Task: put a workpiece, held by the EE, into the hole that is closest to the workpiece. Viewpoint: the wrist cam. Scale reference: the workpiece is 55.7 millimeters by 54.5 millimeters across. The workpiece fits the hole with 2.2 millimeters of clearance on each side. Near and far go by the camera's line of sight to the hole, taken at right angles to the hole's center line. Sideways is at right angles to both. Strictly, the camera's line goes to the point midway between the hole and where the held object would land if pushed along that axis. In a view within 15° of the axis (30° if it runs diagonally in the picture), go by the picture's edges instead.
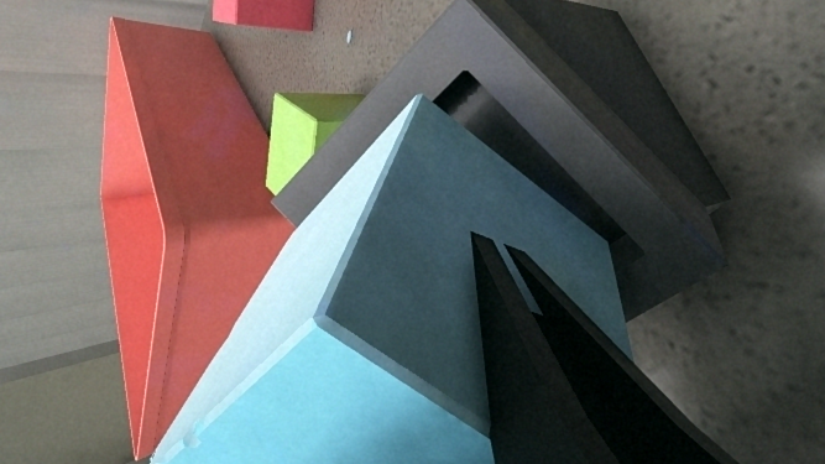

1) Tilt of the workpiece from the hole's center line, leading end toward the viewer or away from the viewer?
toward
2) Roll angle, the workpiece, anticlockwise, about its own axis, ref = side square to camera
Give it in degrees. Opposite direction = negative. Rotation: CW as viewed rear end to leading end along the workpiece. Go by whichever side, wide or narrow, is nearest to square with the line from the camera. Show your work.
Across its leading end, its midline runs from x=349, y=169 to x=527, y=300
Square to the camera, that would run from x=330, y=211 to x=555, y=264
So it's rolled about 29° clockwise
So: -29
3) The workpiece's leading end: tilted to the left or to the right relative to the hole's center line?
left
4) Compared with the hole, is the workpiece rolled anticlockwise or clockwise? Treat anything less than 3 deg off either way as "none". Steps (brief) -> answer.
Across its leading end, its midline runs from x=349, y=169 to x=527, y=300
Matched to the hole, that would run from x=351, y=166 to x=524, y=302
So it's rolled about 2° anticlockwise
So: none
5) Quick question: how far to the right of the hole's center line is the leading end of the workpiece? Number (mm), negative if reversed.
-5.2
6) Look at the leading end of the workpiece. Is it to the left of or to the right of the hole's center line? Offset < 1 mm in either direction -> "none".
left
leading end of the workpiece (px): x=442, y=237
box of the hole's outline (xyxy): [323, 67, 646, 361]
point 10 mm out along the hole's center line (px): x=460, y=251
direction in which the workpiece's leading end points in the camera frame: [0.14, -0.44, 0.89]
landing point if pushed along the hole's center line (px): x=451, y=220
